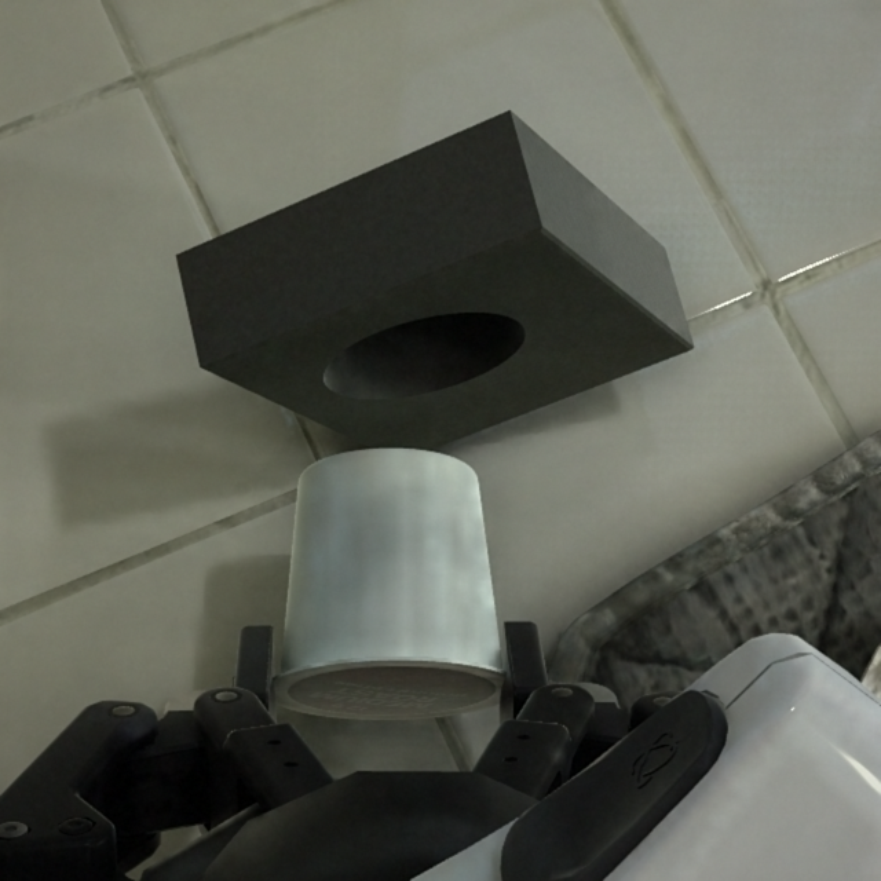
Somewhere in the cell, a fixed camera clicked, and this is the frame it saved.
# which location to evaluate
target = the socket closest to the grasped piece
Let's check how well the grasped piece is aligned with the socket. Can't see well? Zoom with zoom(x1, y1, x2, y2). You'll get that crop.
zoom(100, 260, 630, 790)
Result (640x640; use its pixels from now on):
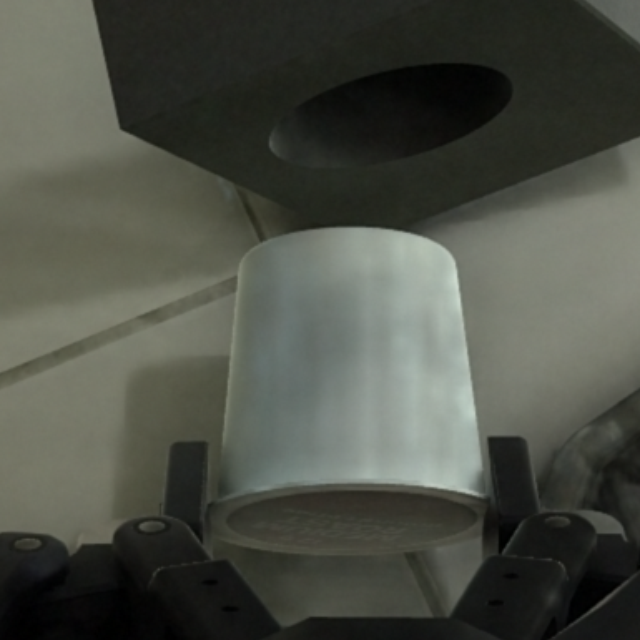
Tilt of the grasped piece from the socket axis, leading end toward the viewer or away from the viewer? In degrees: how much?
away, 1°
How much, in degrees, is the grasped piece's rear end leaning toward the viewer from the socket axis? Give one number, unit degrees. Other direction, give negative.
1
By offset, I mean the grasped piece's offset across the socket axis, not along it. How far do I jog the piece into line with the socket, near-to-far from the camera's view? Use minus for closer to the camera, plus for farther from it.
-15 mm
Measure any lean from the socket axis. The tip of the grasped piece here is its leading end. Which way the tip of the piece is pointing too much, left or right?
It points too much to the right.
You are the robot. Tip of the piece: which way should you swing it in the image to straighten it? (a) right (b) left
b
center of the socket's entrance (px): (391, 117)
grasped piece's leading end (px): (347, 260)
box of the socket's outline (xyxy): [269, 63, 512, 168]
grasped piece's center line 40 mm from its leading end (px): (350, 492)
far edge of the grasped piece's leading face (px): (356, 294)
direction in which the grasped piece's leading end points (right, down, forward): [-0.02, -0.94, 0.34]
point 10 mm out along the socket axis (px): (405, 172)
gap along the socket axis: 17 mm
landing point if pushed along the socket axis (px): (324, 165)
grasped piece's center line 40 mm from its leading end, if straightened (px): (402, 486)
